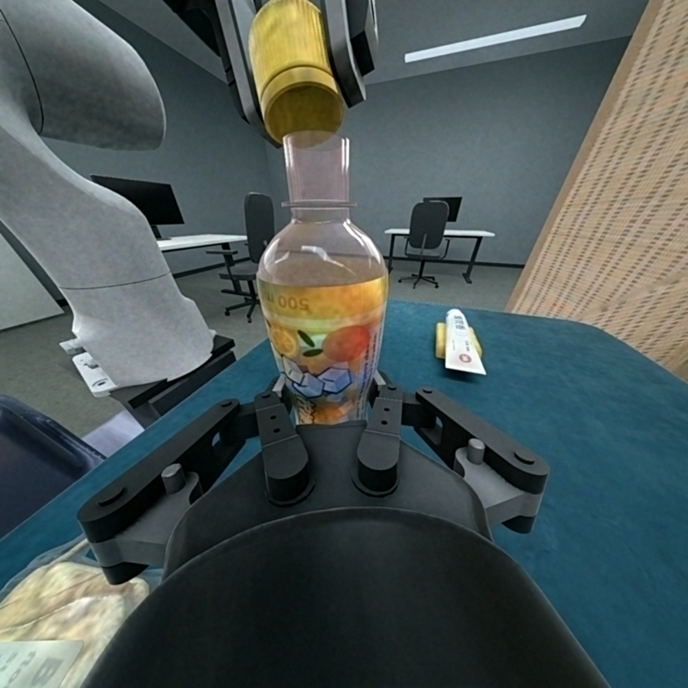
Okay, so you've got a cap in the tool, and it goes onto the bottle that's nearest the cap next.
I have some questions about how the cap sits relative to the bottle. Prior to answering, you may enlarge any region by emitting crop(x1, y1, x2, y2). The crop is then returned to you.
crop(210, 0, 410, 200)
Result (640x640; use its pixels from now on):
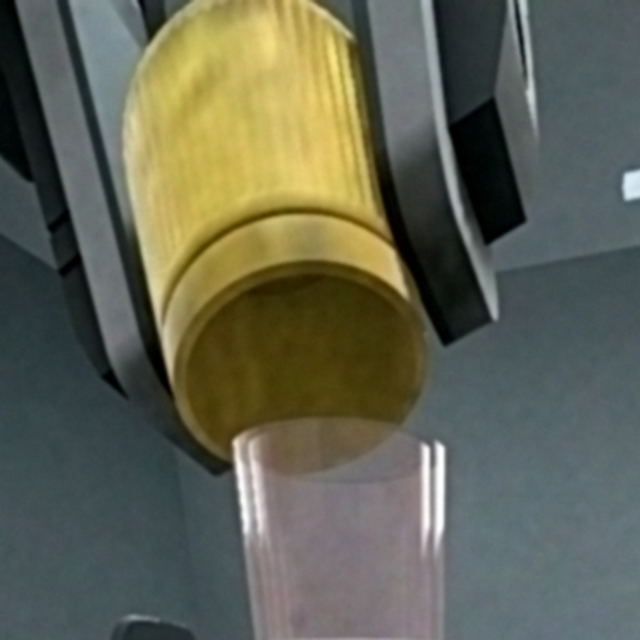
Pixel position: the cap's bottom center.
(303, 387)
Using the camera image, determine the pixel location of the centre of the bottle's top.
(339, 453)
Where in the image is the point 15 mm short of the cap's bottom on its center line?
(272, 222)
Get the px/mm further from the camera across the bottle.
2.5
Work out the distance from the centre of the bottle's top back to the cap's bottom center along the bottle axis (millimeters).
6.7 mm
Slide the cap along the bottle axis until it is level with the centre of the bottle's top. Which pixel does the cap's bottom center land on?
(309, 463)
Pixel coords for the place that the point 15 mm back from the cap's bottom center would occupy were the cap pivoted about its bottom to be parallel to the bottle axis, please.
(289, 186)
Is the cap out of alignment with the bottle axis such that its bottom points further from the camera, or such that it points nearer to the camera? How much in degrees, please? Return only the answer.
Nearer, 17.4 degrees
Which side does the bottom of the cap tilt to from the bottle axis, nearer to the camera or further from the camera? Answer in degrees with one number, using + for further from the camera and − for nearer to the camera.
-17.4
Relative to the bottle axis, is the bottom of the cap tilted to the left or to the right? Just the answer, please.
Right
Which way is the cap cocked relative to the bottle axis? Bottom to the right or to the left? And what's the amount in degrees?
Right, 8.9 degrees
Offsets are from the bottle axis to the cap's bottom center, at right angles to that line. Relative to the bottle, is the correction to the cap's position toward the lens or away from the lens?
Toward the lens
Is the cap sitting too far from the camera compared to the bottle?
Yes
